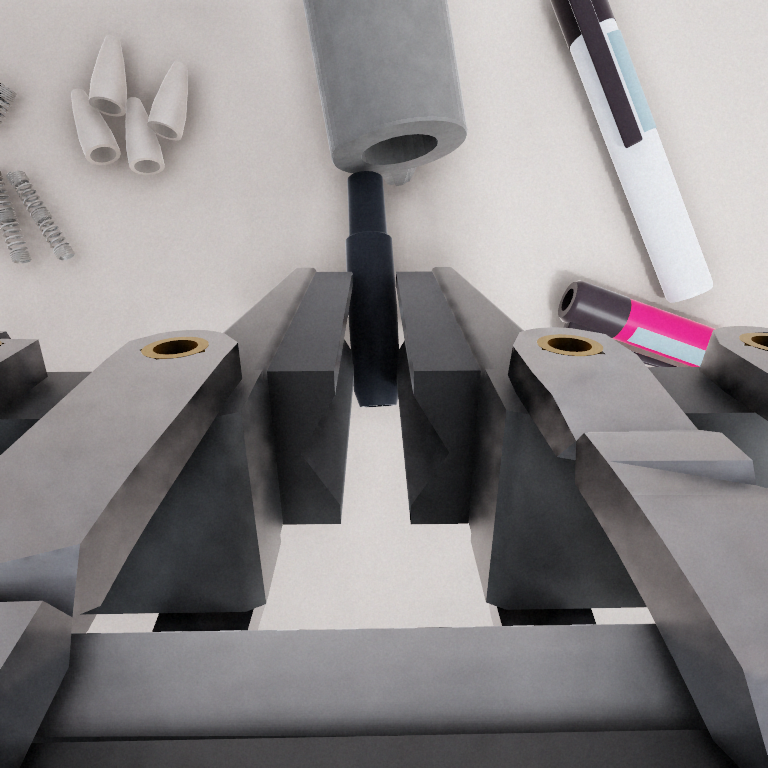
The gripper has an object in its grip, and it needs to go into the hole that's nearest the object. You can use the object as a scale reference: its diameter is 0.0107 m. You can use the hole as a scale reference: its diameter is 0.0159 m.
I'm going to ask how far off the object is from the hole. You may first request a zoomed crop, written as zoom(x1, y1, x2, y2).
zoom(180, 110, 470, 400)
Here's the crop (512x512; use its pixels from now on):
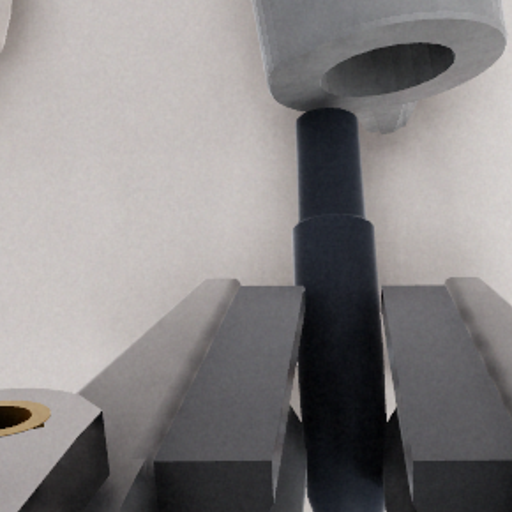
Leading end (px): [326, 123]
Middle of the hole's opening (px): [387, 71]
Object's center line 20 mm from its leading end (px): [335, 277]
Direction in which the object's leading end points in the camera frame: [-0.06, -0.99, 0.09]
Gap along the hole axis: 2.2 mm
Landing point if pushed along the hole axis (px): [323, 105]
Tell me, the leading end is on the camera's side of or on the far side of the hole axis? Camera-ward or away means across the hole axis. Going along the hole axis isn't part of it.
Far side
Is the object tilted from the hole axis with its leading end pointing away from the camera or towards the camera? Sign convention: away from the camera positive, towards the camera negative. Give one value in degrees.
11
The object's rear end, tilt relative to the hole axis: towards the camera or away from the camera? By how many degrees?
11 deg towards
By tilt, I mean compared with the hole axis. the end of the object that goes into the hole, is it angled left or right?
right
